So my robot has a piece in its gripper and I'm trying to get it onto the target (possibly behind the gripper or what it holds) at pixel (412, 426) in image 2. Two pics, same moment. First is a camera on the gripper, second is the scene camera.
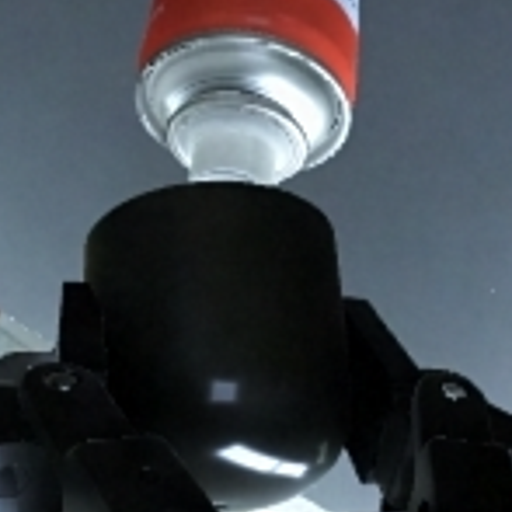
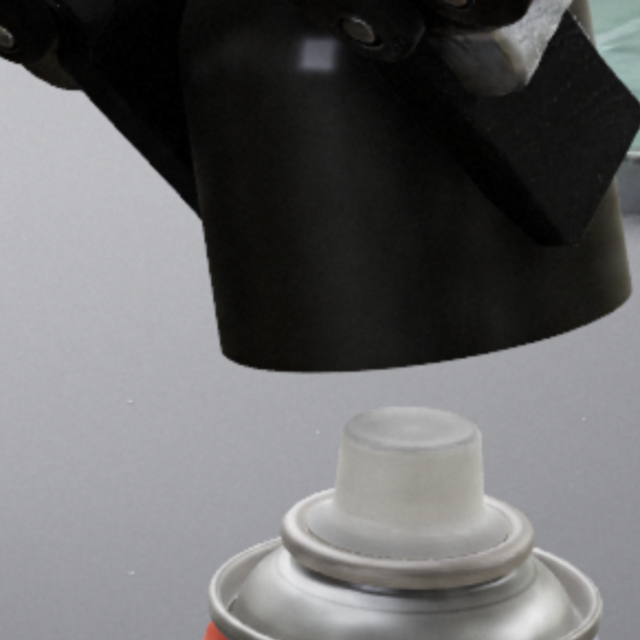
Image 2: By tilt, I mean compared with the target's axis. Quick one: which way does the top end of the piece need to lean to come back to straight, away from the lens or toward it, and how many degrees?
Toward the lens, 5°
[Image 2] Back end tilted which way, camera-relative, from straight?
Away from the camera.
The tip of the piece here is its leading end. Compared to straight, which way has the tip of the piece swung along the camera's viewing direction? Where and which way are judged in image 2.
Toward the camera
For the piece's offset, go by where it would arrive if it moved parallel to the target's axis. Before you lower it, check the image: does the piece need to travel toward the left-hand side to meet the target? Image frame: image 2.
Yes
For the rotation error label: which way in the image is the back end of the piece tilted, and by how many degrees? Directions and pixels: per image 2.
Left, 10°
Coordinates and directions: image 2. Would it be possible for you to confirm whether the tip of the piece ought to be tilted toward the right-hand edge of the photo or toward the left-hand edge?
It ought to be tilted toward the left-hand edge.
